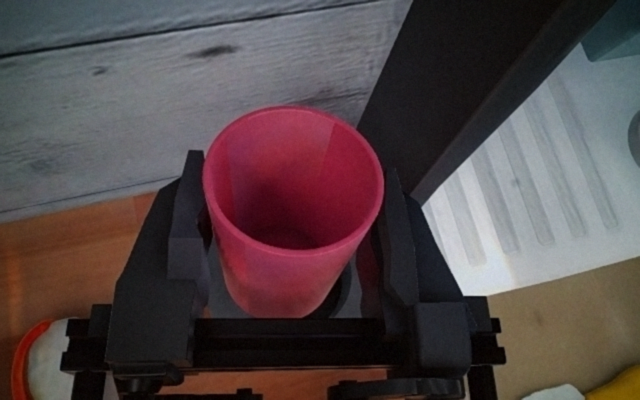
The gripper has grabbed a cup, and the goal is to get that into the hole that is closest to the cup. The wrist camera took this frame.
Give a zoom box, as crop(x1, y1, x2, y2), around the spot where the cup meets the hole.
crop(150, 100, 450, 400)
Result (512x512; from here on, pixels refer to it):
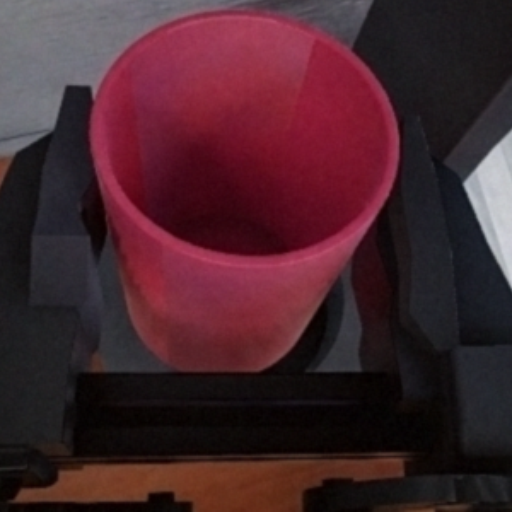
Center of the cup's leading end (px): [219, 292]
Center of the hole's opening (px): [248, 297]
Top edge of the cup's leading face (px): [219, 212]
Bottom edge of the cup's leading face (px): [219, 382]
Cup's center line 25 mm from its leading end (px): [230, 229]
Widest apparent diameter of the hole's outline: 194 px
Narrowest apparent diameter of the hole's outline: 192 px
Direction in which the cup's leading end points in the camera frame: [-0.14, 0.52, 0.84]
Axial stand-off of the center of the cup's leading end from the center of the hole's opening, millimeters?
Unclear when looking along the axis: roughly 18 to 38 mm. A side view would help.
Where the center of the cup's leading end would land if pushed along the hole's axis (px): [215, 308]
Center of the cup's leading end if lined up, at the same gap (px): [257, 280]
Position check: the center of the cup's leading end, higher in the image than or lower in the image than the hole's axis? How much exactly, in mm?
2 mm lower
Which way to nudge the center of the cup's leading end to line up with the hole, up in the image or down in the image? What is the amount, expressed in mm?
2 mm up
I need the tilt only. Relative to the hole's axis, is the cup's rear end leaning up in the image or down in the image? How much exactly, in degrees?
16° up
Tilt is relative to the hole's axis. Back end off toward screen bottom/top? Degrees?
Toward screen top, 16°
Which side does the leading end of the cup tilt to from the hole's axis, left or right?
Left
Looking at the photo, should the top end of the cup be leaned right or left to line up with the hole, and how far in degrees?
Left, 2°
